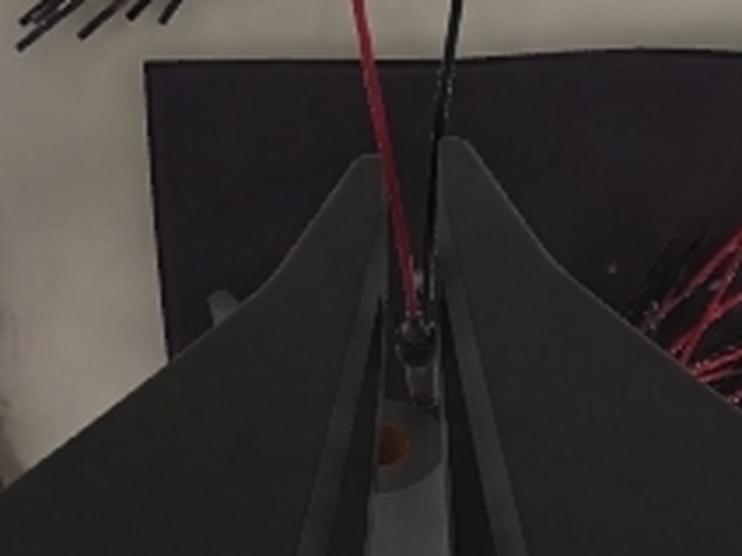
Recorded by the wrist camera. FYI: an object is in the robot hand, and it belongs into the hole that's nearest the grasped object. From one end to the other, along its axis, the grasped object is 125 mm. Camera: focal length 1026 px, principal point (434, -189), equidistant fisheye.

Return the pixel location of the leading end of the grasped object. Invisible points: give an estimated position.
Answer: (425, 401)
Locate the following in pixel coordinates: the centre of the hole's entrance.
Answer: (380, 445)
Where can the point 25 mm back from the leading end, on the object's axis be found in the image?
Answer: (410, 280)
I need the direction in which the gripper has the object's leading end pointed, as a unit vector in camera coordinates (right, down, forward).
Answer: [0.07, 0.93, 0.35]
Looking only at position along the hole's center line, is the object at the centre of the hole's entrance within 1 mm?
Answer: Yes
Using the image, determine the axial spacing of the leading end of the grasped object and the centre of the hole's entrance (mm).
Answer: 0.4 mm
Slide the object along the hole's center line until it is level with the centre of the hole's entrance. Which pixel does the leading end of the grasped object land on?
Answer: (426, 403)
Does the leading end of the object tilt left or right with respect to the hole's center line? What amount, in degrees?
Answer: Right, 1°
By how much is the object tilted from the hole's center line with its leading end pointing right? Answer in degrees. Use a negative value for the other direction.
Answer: 1
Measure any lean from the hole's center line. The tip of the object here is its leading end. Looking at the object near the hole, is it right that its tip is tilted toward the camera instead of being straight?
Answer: No
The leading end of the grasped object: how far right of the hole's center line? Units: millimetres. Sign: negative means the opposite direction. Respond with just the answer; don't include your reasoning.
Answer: 6.7
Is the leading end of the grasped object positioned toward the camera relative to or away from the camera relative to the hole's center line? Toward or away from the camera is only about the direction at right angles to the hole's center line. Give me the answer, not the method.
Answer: Away
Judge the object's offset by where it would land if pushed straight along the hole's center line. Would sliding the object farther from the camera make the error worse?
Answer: Yes
